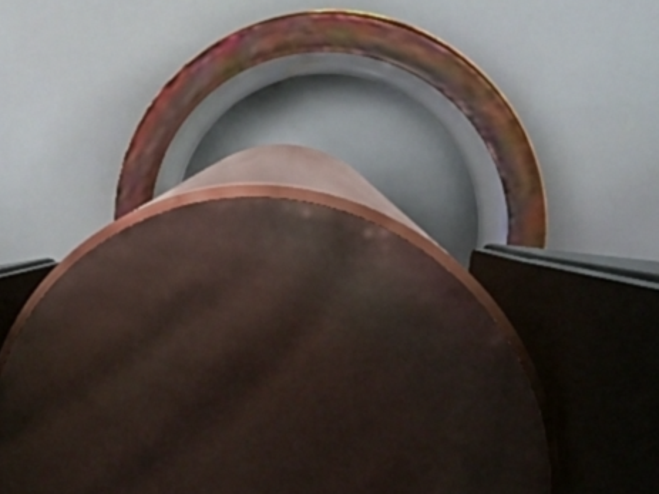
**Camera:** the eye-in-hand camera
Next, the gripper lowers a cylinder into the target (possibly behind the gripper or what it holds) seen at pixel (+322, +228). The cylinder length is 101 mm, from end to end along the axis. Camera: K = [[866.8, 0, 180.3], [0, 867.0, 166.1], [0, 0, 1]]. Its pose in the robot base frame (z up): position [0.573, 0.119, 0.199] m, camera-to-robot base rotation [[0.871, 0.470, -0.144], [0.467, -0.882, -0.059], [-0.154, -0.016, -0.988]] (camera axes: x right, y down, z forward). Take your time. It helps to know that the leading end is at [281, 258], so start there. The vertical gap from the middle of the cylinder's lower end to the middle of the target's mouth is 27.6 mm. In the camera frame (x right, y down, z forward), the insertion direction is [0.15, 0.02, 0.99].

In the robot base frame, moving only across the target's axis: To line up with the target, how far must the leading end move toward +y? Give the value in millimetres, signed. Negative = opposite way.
7.4
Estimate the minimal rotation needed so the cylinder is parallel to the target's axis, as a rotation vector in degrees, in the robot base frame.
[-3, -3, 0]
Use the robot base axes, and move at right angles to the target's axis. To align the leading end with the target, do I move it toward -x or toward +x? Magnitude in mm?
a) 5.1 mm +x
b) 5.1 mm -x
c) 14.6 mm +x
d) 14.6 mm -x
a
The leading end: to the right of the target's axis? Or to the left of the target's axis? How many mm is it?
8.0 mm left
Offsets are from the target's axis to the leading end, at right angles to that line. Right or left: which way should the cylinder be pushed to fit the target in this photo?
It should be pushed to the right.
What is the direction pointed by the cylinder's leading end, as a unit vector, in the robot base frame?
[-0.04, 0.05, -1.00]
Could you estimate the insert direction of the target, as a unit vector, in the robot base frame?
[0.00, 0.00, -1.00]
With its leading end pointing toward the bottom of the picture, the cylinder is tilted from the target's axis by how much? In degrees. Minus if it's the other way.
-4
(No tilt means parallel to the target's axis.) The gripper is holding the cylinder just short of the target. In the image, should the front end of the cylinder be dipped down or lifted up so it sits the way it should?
down
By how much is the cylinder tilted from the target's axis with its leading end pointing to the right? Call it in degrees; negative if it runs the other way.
-1
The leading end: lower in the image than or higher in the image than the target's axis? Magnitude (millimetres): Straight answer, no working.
4.1 mm lower
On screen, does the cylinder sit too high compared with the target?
No
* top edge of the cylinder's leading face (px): [280, 143]
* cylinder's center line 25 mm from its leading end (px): [277, 282]
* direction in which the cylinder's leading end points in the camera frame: [0.14, -0.05, 0.99]
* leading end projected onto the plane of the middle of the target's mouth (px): [286, 247]
